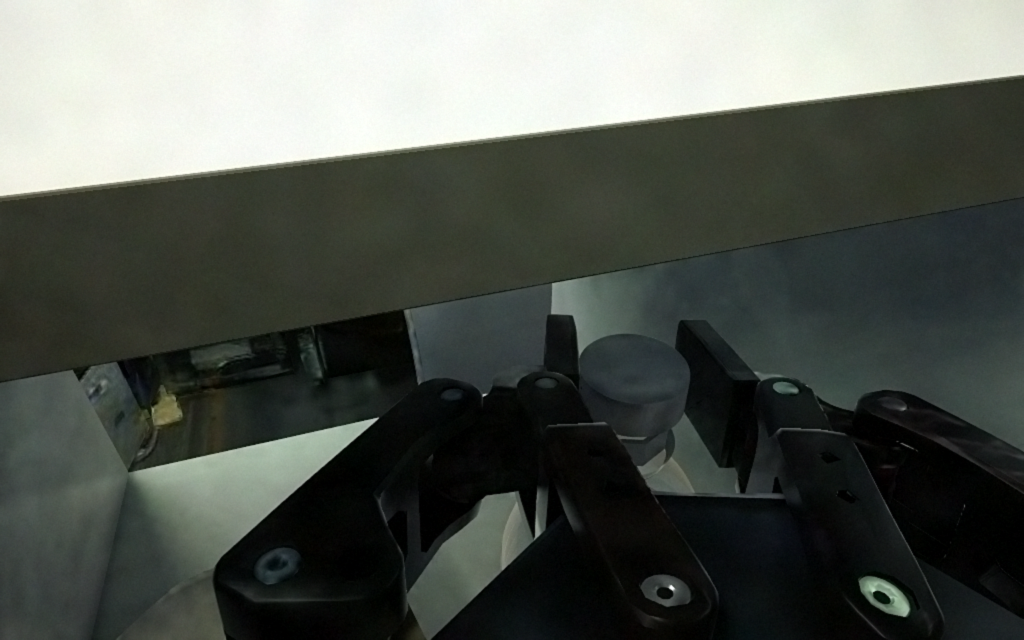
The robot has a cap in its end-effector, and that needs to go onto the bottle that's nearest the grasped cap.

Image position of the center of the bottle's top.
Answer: x=624, y=413

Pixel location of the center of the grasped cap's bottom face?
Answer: x=629, y=399

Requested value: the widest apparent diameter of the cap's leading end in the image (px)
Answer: 110 px

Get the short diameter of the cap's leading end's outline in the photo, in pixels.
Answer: 72 px

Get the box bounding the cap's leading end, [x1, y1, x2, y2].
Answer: [575, 365, 684, 438]

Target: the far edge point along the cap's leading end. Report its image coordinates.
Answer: x=633, y=365

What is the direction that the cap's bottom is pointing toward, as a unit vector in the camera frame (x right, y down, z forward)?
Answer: [0.01, 0.82, 0.58]

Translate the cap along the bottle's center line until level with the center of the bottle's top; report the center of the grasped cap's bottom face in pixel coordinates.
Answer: x=628, y=402

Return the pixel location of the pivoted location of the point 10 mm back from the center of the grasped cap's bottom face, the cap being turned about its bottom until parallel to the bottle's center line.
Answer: x=633, y=369

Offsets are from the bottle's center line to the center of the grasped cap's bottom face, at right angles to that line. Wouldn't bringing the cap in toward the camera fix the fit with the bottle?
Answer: Yes

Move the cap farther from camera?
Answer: No

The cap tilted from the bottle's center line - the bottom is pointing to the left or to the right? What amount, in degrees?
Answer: 0°
